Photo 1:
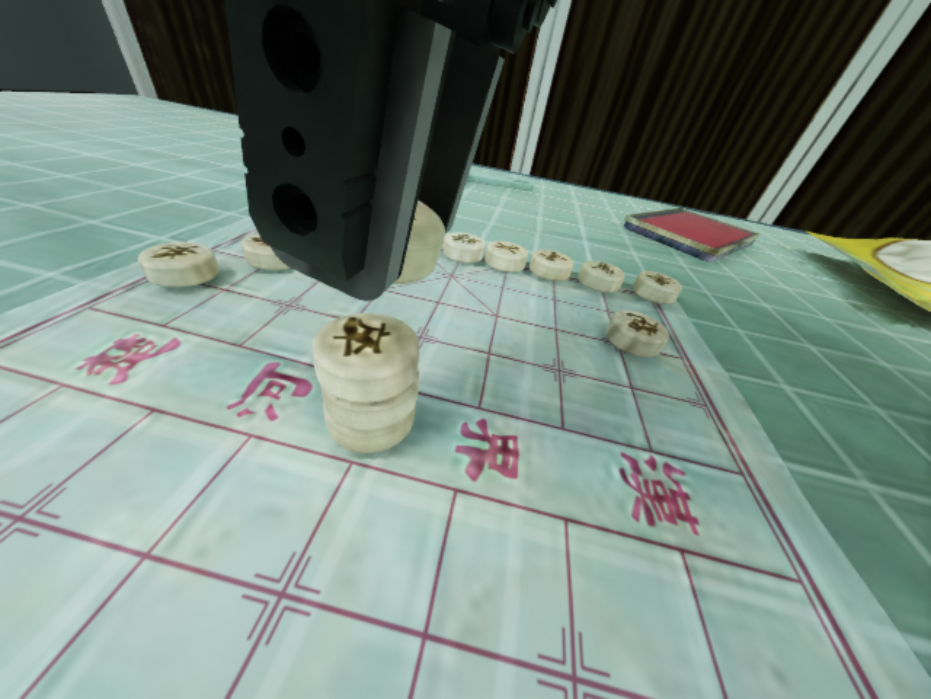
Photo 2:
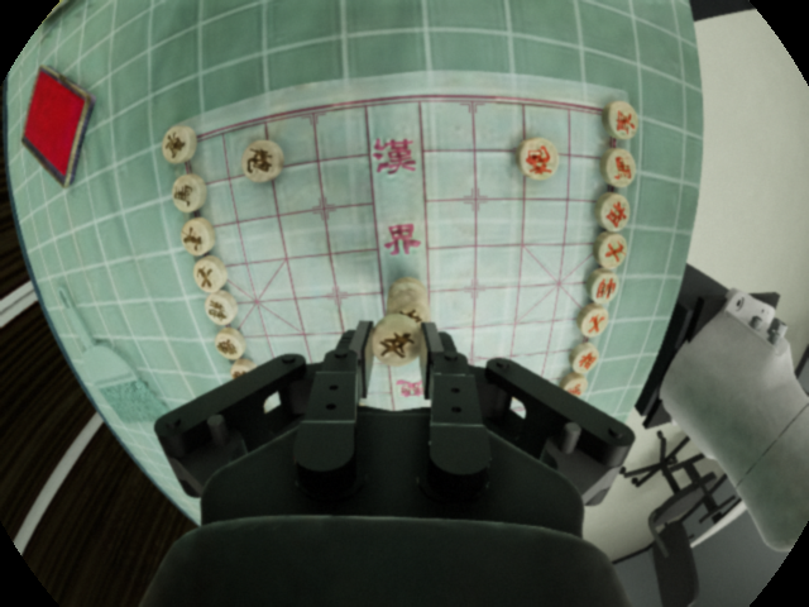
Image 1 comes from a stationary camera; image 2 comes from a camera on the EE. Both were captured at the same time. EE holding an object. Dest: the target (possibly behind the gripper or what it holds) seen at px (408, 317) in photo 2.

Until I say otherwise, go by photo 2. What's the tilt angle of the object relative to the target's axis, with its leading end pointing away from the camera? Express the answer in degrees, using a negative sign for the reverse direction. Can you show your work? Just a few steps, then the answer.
If it were straight, the object would be seen about 33° from end-on
It's seen about 23° from end-on
Its tail end leans 33 - 23 = 10° nearer to the camera, so its leading end points further from the camera
Answer: 10

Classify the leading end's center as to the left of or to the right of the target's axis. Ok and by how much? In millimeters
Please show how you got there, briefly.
Leading end at (396, 336), target at (408, 317)
Gap along the axis ≈ 19.7 mm
Pushed straight on, it lands at (397, 317)
Its miss has a component of 10.4 px to the left
Scale that way ≈ 1.8 px/mm
Offset = 10.4 / 1.8 = 5.8 mm
Answer: Left, 5.8 mm

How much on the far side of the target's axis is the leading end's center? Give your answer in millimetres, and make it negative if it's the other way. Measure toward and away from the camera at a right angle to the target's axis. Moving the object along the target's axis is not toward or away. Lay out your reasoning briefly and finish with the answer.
Photo 2: leading end at (396, 336), target at (408, 317)
Photo 1: leading end at (379, 253), target at (367, 338)
Let g be the gap along the axis, d the offset away from photo 2's camera, and s the offset to the right in photo 2
s ≈ -5.8 mm
In photo 2 it looks 9.4 mm out along the axis: 0.5 g + 0.87 d + 0.03 s = 9.4
In photo 1 it looks 18.6 mm out along the axis: 0.79 g + 0.31 d - 0.52 s = 18.6
Solving: g = 19.9 mm, d = -0.4 mm
Answer: -0.4
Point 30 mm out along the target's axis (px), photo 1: (361, 210)
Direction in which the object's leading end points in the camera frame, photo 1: [-0.32, 0.70, 0.64]
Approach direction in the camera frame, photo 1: [-0.15, 0.77, 0.62]
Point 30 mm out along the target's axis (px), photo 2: (408, 349)
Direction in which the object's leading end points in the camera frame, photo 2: [-0.01, -0.28, 0.96]
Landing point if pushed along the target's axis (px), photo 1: (380, 326)

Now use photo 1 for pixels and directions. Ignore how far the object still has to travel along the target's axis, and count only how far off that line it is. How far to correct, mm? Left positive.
3.1 mm

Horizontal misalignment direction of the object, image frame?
right
